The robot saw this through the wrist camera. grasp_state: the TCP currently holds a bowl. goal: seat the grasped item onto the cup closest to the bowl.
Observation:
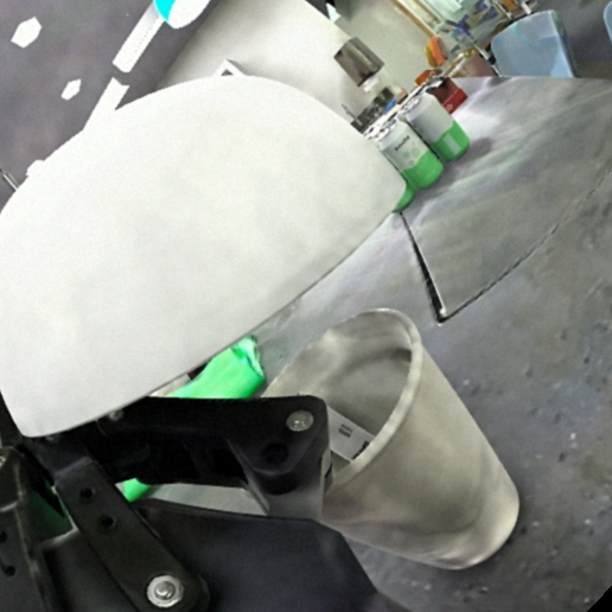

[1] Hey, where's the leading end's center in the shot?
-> (210, 302)
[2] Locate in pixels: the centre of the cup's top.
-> (316, 397)
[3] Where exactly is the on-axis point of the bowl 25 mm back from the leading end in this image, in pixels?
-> (175, 250)
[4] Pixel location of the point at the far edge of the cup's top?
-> (282, 368)
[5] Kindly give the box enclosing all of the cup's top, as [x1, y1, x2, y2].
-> [233, 307, 416, 501]
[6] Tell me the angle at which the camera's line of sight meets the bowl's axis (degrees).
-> 84
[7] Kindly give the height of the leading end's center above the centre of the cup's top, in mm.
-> 53.1
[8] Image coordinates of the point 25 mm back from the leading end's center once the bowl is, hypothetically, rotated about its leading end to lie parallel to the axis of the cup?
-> (164, 259)
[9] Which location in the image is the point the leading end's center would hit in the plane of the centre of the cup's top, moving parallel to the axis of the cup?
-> (301, 383)
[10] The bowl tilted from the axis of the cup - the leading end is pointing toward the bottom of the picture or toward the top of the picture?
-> Down
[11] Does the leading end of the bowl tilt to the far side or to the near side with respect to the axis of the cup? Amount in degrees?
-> 2° to the near side
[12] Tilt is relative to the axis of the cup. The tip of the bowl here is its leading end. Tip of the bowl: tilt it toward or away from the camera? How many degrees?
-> Away, 2°
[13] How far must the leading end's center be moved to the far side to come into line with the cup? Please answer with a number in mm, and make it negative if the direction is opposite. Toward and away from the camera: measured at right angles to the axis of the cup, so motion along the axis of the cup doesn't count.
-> -18.4
